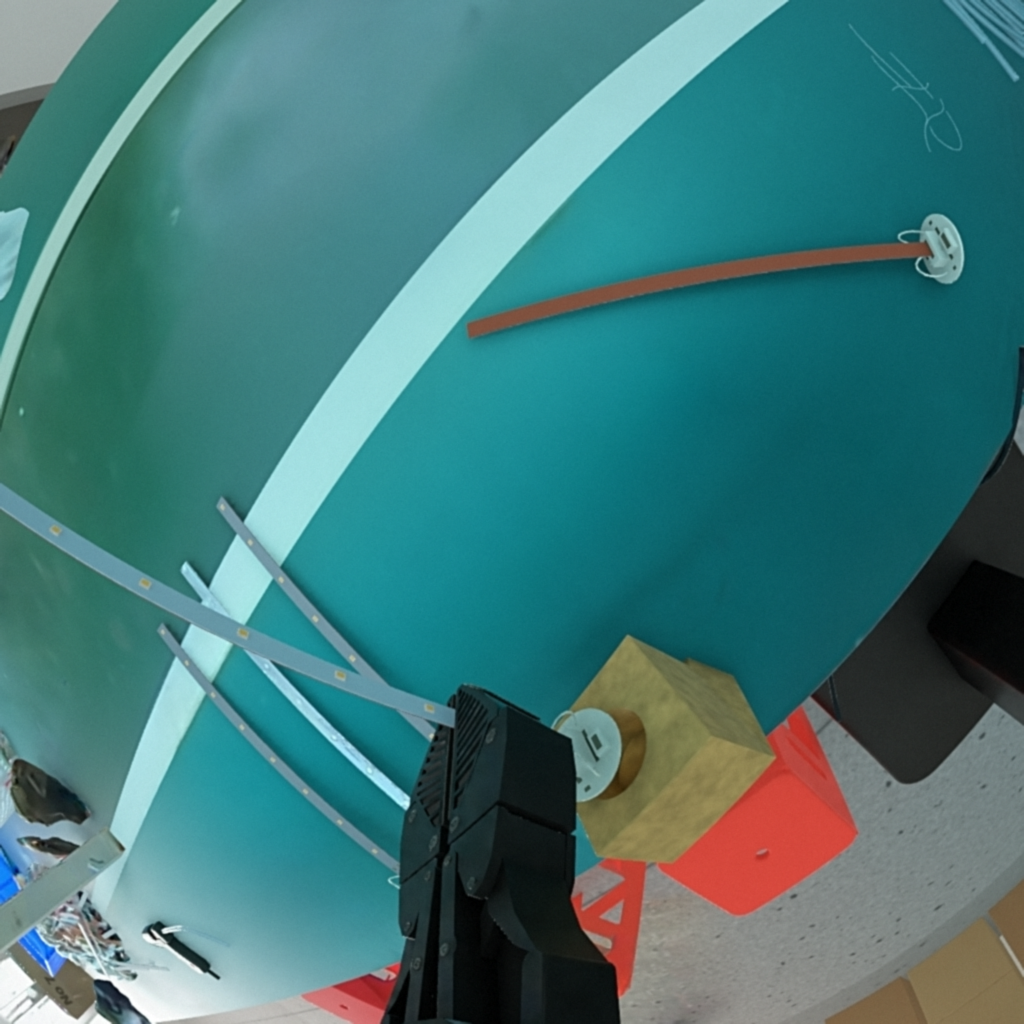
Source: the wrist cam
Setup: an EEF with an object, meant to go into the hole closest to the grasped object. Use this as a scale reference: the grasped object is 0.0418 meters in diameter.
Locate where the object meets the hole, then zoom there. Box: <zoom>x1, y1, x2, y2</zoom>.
<zoom>180, 460, 660, 940</zoom>
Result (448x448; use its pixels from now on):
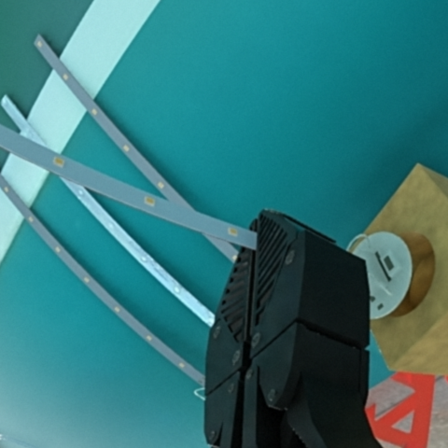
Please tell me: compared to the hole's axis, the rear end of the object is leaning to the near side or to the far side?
near side
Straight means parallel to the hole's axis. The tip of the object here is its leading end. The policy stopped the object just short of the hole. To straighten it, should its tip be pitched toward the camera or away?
Its tip should be pitched toward the camera.
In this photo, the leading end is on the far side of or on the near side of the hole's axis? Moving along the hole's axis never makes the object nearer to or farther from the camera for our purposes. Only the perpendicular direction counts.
far side
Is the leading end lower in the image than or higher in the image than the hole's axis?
lower
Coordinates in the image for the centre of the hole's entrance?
[400, 273]
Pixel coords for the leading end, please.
[377, 275]
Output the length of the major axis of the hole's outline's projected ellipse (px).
89 px
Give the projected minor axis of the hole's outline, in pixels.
60 px
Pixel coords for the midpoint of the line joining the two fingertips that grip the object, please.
[283, 233]
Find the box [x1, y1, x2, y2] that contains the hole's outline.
[370, 231, 435, 317]
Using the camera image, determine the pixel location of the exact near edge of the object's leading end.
[410, 285]
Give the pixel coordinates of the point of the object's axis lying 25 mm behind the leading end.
[337, 265]
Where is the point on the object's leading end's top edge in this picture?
[391, 233]
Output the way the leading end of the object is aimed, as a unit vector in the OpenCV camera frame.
[0.77, 0.46, 0.43]
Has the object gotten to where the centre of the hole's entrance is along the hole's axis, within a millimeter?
no
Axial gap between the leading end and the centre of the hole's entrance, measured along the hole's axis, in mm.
11.4 mm
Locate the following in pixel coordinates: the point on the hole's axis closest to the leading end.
[383, 268]
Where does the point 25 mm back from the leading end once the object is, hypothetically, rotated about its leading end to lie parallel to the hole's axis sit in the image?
[335, 262]
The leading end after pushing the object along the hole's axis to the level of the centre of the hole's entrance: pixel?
[395, 280]
